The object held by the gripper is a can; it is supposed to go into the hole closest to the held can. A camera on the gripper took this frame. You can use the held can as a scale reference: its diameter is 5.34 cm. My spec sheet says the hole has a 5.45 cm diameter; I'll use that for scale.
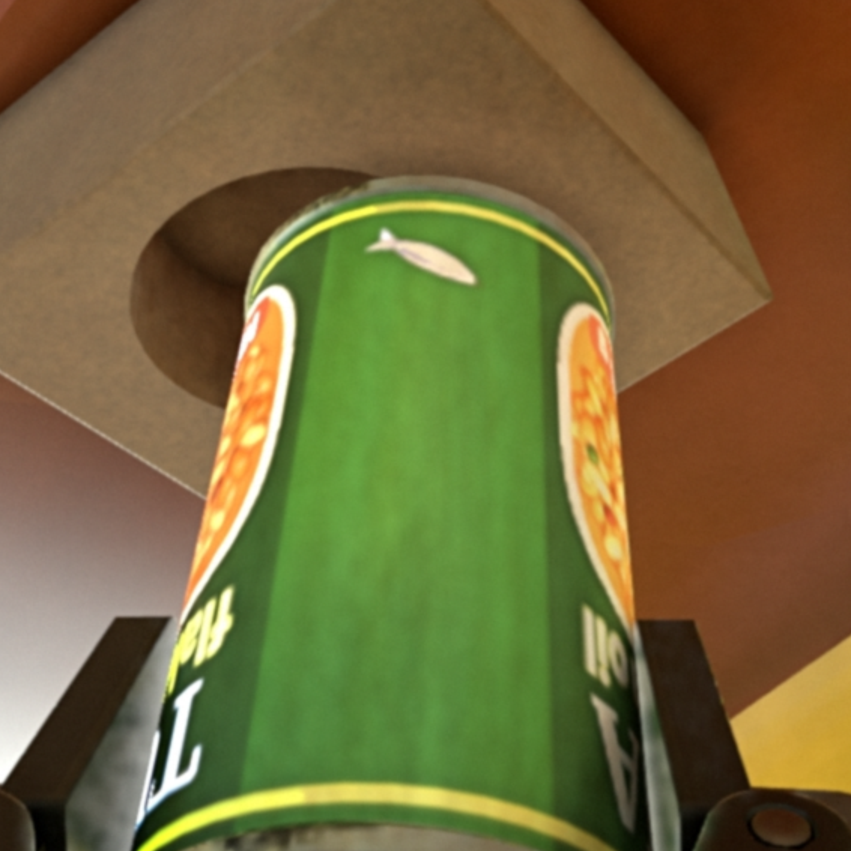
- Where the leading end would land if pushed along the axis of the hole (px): (421, 254)
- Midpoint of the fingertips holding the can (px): (407, 688)
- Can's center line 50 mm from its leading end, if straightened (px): (474, 621)
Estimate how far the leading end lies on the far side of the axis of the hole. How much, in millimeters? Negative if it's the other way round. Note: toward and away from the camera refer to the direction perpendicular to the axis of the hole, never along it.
-8.0
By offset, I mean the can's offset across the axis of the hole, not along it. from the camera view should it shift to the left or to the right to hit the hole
to the left
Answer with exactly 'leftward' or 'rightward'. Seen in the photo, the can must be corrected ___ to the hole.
leftward
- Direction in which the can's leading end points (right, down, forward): [0.04, -0.59, 0.81]
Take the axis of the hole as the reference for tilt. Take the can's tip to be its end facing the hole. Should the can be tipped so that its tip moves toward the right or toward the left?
Its tip should move toward the left.
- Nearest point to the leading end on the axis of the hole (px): (309, 365)
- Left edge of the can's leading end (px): (248, 313)
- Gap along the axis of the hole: 13.1 mm
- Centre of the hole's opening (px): (307, 303)
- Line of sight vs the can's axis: 45°
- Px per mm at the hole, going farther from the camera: 4.6
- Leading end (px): (430, 314)
